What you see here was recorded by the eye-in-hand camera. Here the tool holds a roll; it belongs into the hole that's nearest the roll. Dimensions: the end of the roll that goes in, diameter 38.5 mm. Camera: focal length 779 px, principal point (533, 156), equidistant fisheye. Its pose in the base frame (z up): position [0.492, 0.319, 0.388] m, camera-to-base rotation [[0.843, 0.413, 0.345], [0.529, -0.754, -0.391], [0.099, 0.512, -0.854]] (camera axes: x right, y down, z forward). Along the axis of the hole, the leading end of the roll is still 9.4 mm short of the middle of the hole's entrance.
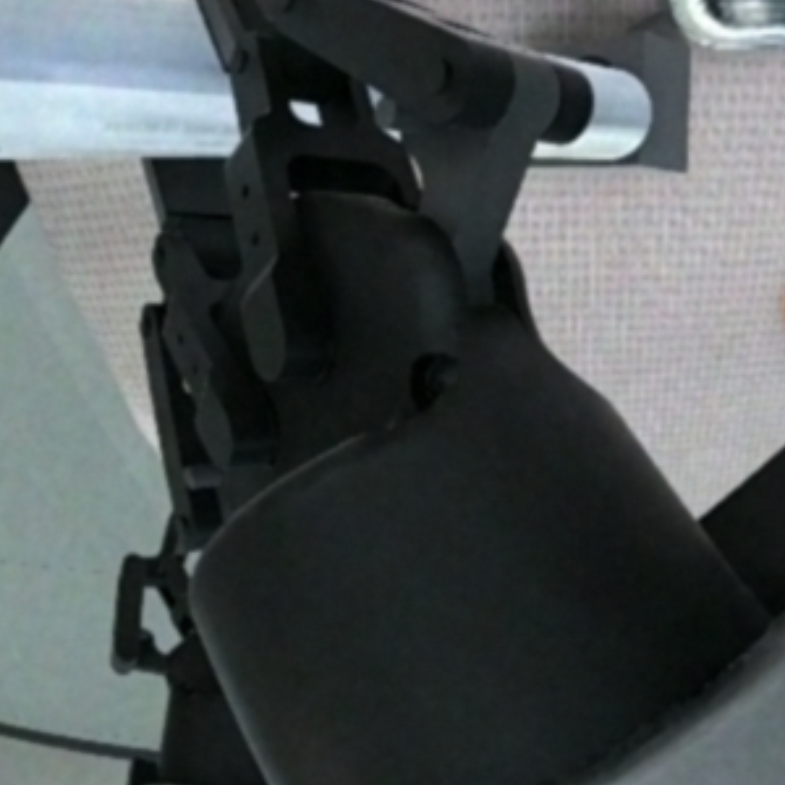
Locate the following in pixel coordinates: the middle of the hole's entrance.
(586, 97)
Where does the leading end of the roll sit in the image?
(613, 114)
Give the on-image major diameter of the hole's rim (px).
86 px
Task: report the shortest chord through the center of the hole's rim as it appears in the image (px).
65 px
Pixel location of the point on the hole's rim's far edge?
(556, 90)
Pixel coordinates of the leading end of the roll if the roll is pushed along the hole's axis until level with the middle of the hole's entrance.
(626, 117)
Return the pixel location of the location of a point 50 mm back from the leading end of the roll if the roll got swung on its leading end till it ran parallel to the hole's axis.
(534, 95)
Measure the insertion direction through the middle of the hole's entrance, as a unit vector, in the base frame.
[0.87, 0.00, -0.50]
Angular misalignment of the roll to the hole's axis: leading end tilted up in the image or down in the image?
up
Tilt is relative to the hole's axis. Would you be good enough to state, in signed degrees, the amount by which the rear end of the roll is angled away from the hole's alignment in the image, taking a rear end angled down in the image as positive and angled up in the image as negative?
+4°
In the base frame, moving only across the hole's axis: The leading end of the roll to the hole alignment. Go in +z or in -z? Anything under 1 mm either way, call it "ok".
-z
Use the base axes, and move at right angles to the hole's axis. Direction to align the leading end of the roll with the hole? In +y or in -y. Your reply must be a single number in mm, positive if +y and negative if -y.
-7.7
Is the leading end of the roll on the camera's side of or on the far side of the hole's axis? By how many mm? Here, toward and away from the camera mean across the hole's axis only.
camera's side, 24.9 mm
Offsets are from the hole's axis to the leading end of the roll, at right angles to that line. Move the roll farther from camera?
Yes
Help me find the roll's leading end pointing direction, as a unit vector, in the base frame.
[0.78, 0.00, -0.63]
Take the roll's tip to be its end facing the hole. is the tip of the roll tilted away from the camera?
yes
